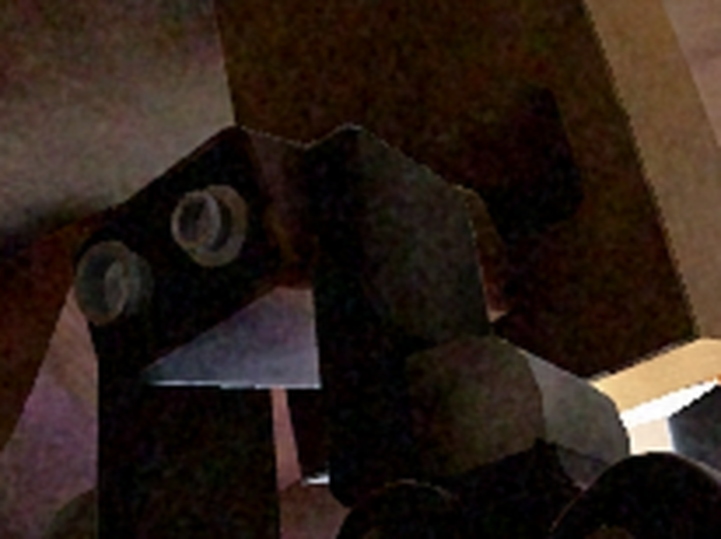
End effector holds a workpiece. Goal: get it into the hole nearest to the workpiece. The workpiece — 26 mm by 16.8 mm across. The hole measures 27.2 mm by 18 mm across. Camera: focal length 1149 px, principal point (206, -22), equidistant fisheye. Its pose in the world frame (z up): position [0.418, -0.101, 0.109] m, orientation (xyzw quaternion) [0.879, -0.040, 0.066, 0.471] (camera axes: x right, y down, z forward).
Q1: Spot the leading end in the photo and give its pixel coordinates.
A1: (419, 290)
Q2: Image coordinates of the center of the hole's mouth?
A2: (478, 186)
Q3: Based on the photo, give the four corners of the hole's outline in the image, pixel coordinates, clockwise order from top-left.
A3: (379, 166), (546, 74), (590, 207), (409, 291)
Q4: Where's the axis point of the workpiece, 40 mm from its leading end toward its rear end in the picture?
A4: (202, 262)
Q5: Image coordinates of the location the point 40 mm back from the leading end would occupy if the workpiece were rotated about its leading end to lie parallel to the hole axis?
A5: (185, 251)
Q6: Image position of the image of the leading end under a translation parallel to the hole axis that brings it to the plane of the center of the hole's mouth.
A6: (430, 292)
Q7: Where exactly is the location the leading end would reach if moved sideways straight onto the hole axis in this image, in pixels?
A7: (468, 183)
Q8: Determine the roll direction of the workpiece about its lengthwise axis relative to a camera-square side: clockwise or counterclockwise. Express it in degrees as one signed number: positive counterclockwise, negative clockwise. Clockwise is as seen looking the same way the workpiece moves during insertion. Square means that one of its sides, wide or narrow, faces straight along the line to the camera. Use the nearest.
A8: +33.7
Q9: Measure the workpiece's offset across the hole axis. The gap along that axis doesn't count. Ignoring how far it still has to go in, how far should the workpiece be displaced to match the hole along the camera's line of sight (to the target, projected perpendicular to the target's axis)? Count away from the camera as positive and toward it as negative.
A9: -3.5 mm
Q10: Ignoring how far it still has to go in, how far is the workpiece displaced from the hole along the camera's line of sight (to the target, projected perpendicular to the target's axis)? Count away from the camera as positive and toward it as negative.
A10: +3.5 mm
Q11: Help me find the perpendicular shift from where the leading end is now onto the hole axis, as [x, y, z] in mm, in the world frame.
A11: [7.4, 7.6, -10.2]
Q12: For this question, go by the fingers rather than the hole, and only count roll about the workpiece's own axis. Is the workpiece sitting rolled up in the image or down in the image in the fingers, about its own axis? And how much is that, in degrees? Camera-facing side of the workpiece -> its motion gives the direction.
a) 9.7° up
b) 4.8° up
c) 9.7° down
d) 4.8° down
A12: b
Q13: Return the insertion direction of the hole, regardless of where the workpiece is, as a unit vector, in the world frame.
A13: [0.72, -0.70, 0.00]
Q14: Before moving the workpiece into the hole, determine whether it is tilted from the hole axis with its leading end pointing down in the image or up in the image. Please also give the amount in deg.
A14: Up, 0.7°
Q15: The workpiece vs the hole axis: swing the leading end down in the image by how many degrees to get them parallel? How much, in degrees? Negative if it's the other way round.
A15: +0.7
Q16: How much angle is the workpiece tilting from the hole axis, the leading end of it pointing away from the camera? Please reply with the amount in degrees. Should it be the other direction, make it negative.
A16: +3.8
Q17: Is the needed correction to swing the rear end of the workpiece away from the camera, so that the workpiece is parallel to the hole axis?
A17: Yes
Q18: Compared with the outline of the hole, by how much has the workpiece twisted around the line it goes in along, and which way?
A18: Anticlockwise, 7.7°.
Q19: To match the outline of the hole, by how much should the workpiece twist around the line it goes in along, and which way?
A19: Clockwise, 7.7°.
